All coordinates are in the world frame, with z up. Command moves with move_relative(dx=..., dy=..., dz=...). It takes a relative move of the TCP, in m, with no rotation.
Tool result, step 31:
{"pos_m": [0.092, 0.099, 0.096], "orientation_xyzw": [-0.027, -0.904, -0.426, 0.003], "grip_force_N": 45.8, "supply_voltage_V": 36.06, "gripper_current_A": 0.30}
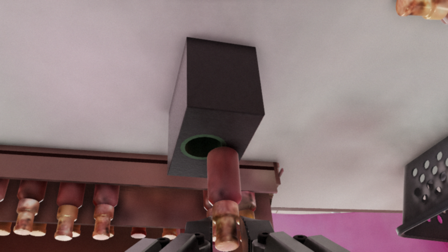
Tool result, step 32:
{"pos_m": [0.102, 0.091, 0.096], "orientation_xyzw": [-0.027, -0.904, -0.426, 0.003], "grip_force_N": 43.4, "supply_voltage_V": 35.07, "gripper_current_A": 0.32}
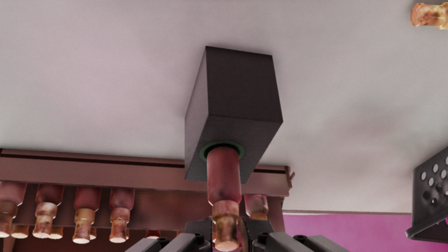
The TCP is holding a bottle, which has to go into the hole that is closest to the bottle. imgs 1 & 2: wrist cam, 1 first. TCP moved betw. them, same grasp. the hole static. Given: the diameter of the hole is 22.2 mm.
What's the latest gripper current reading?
0.32 A
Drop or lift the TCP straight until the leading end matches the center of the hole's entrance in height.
move_relative(dx=0.000, dy=0.000, dz=-0.002)
